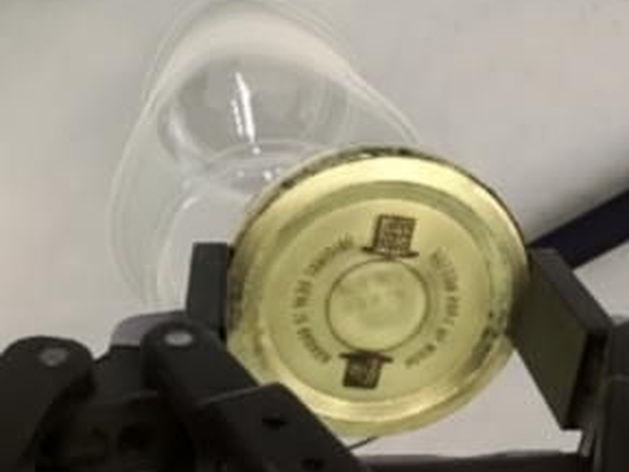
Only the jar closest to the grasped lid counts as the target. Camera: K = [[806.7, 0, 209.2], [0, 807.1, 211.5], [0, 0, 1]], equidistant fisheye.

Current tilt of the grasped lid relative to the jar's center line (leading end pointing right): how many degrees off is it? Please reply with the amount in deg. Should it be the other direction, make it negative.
1
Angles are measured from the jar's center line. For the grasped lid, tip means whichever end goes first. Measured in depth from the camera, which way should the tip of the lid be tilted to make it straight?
Toward the camera
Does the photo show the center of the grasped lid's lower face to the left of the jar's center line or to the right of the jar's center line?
Right
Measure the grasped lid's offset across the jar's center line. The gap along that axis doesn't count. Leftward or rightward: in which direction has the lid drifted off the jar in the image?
Rightward
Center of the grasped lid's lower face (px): (372, 286)
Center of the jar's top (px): (280, 291)
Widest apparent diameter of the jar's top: 265 px
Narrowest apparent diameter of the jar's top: 229 px
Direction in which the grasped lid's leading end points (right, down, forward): [0.03, -0.36, 0.93]
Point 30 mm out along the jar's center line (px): (291, 368)
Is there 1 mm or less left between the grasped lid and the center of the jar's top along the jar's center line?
No
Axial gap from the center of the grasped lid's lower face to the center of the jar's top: 6.6 mm
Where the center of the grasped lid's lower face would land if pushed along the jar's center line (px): (367, 271)
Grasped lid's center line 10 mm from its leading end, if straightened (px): (380, 310)
